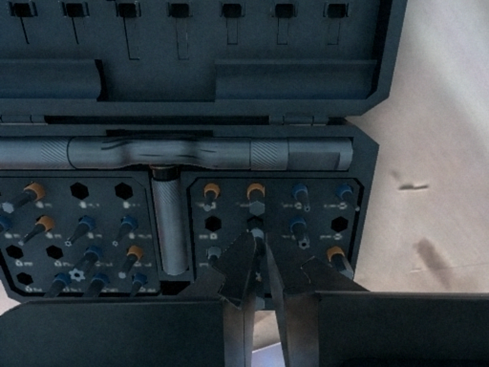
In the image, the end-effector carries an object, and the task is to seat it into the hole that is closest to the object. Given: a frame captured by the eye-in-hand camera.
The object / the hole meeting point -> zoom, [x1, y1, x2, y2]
[200, 190, 300, 290]
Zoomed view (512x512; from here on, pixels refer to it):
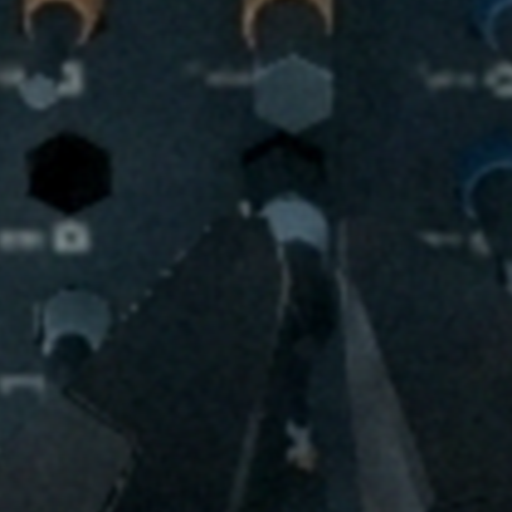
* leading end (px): [279, 184]
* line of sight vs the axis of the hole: 31.0°
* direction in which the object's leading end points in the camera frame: [-0.03, -0.27, 0.96]
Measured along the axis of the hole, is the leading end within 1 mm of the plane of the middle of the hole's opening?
yes
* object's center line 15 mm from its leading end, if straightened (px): [285, 292]
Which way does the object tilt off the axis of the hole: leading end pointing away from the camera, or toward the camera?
away
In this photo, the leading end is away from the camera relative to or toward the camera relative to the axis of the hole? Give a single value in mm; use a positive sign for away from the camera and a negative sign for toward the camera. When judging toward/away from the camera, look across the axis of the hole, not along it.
1
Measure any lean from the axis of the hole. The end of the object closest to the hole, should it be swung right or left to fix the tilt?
It should be swung right.
